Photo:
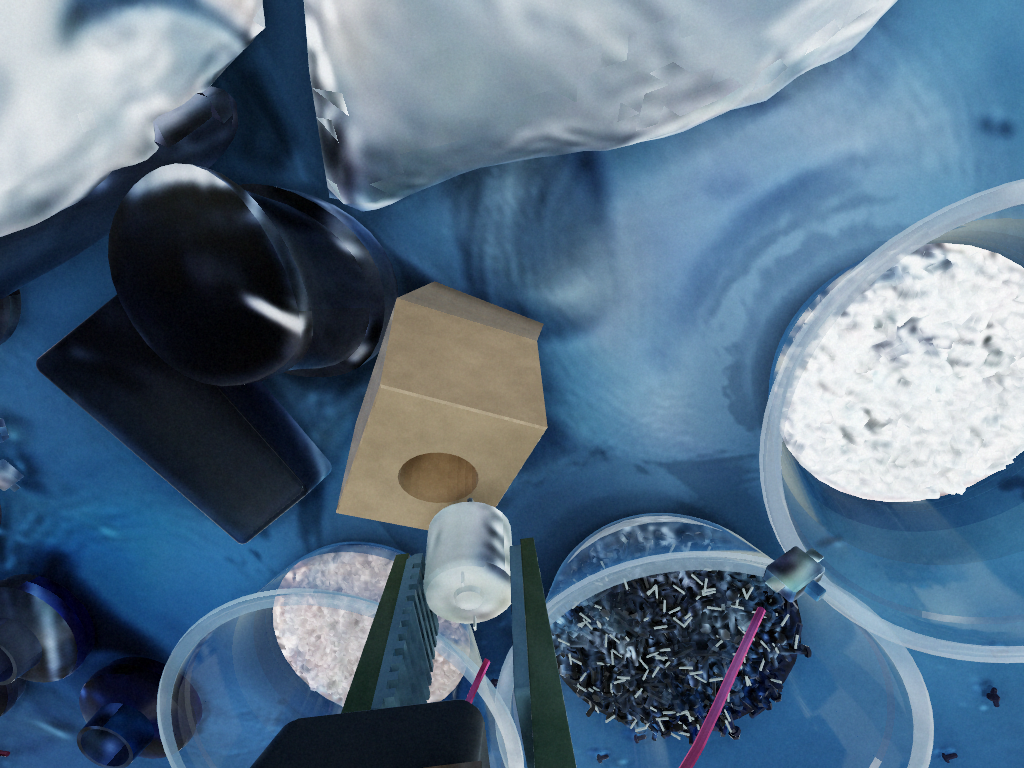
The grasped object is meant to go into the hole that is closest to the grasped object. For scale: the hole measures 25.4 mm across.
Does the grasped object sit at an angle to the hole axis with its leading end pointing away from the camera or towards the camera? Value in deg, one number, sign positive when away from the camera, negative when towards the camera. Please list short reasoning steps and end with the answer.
If it were straight, the grasped object would be seen about 54° from end-on
It's seen about 42° from end-on
Its rear end leans 54 - 42 = 12° towards the camera, so its leading end points away from the camera
Answer: 12

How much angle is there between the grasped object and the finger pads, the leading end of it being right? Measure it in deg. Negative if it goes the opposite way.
0

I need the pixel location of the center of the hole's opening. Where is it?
[438, 478]

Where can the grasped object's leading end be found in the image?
[470, 499]

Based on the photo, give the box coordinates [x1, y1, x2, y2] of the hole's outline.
[397, 452, 478, 502]

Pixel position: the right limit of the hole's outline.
[478, 479]

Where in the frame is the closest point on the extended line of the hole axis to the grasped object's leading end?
[437, 496]

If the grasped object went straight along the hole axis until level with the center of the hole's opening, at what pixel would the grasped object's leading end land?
[470, 482]
